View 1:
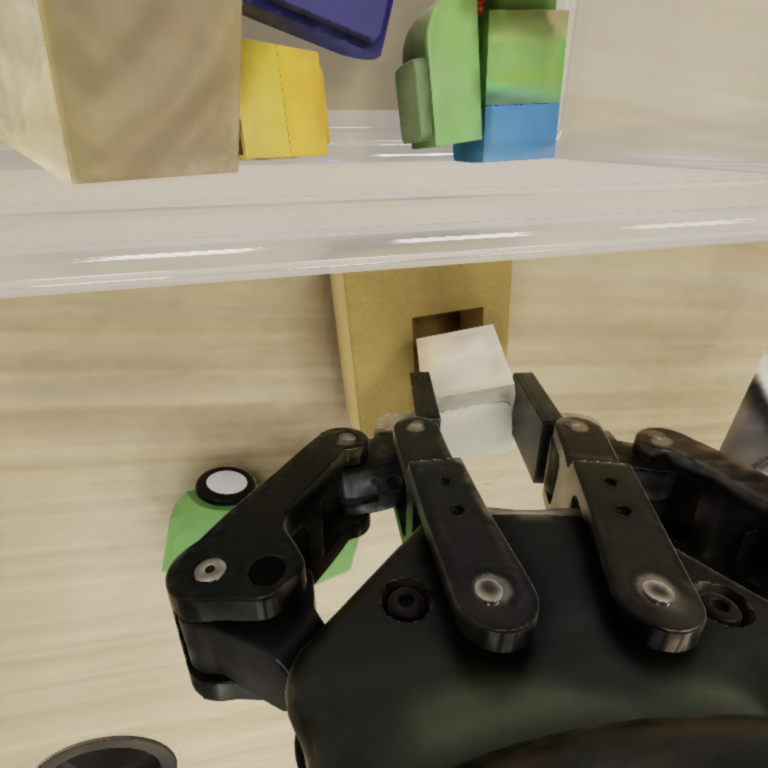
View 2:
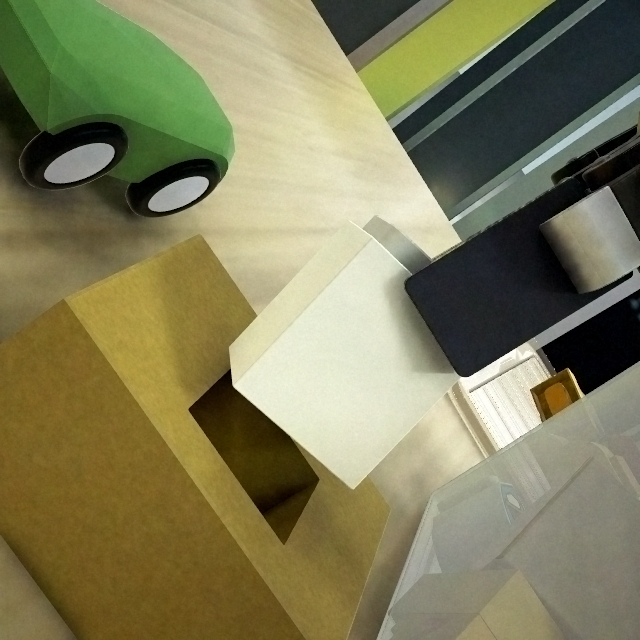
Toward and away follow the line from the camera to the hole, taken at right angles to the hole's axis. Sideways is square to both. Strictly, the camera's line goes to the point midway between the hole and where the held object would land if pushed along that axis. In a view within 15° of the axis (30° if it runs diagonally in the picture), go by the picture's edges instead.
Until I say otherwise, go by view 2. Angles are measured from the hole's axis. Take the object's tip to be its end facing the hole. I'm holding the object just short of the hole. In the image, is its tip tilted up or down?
Down

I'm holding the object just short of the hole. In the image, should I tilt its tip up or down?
Up

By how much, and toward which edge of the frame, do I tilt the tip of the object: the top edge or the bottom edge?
15° toward the top edge

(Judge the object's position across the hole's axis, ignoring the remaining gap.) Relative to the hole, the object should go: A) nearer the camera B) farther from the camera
B

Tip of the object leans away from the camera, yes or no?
No

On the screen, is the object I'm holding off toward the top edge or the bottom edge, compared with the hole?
top

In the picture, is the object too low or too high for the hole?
It's too high in the picture.

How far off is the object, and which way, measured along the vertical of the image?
2.7 mm toward the top
